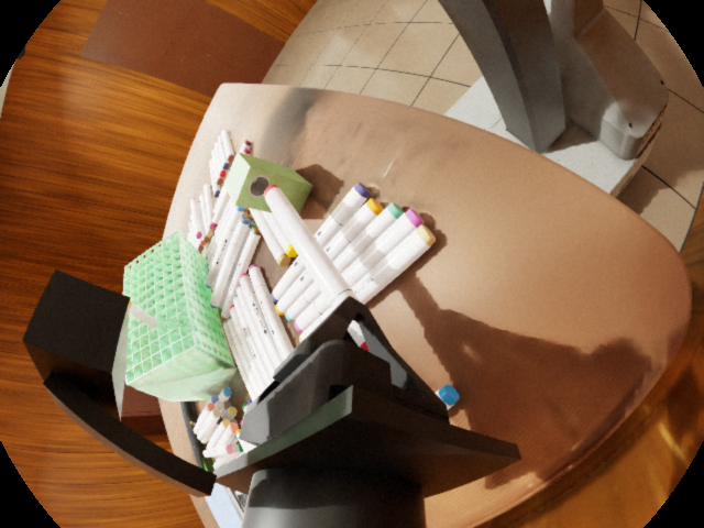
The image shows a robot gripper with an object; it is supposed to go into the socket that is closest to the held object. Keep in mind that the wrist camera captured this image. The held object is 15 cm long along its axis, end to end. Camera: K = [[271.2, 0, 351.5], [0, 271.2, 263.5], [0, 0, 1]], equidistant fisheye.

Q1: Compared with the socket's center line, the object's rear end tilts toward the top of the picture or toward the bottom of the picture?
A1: down
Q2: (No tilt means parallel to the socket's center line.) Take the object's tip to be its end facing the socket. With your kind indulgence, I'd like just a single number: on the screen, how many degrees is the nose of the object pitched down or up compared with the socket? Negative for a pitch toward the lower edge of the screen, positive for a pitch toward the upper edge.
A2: +10.7°
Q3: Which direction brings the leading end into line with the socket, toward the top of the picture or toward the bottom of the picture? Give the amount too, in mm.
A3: down, 7.7 mm
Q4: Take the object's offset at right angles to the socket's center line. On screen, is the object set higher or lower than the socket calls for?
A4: higher
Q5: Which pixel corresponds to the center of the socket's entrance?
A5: (259, 186)
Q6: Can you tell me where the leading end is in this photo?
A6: (270, 191)
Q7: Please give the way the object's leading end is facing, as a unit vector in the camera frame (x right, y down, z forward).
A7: [-0.54, -0.71, 0.45]
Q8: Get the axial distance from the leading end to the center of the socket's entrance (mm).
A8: 30.7 mm
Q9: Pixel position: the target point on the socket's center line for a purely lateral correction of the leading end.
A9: (270, 199)
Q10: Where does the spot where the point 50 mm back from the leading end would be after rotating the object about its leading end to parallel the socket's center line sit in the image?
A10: (294, 219)
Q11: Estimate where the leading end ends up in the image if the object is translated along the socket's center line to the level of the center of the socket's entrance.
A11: (260, 178)
